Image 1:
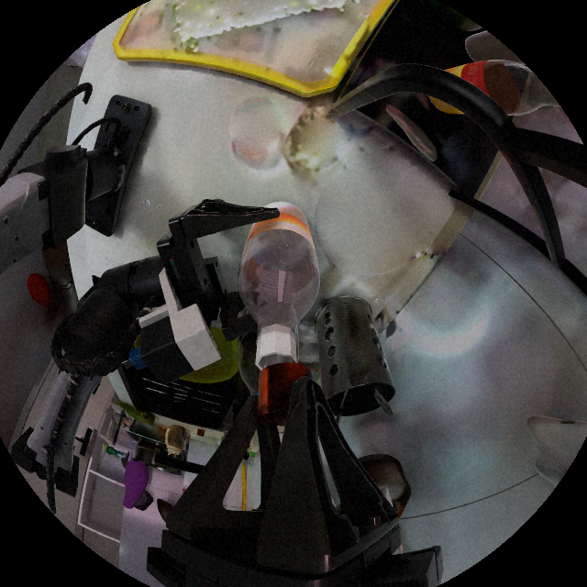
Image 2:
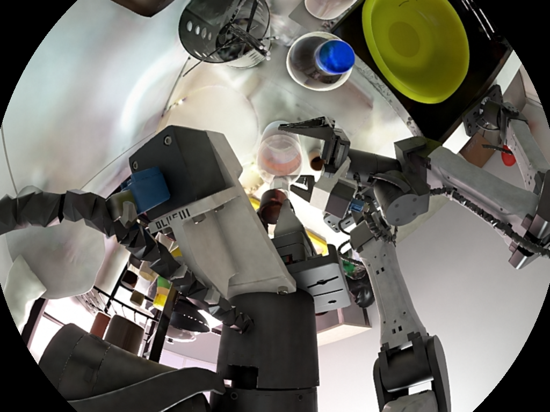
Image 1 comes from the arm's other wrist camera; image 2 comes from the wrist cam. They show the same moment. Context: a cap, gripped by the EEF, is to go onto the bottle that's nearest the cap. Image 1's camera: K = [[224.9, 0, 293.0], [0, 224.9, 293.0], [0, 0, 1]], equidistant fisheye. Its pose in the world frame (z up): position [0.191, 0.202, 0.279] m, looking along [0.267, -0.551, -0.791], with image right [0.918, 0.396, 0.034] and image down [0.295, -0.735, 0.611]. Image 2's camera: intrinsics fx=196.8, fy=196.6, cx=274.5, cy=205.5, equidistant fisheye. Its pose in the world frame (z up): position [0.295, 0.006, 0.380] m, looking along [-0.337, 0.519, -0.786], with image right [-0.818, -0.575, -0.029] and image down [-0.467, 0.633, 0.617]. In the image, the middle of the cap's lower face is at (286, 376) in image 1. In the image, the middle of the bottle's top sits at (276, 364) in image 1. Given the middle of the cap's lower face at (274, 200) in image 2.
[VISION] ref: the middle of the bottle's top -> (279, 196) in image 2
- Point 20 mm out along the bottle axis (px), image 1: (275, 397)
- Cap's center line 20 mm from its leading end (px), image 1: (287, 412)
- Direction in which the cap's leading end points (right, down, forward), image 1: [-0.06, -0.64, 0.77]
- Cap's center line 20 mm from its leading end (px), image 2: (273, 212)
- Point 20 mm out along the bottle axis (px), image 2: (279, 207)
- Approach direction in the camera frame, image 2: [0.03, -0.62, 0.79]
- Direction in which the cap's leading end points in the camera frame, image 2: [0.05, -0.59, 0.81]
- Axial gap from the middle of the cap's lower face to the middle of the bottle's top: 8.4 mm
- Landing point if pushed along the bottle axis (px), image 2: (274, 195)
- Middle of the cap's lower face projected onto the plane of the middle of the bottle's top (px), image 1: (285, 363)
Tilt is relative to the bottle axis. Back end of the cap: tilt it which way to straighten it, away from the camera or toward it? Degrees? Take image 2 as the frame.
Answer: Away from the camera, 2°
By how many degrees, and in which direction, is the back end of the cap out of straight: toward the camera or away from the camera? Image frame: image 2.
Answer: 2°, toward the camera
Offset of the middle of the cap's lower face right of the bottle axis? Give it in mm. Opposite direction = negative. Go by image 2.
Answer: -5.3
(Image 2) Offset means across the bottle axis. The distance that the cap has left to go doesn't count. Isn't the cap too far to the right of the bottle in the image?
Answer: No
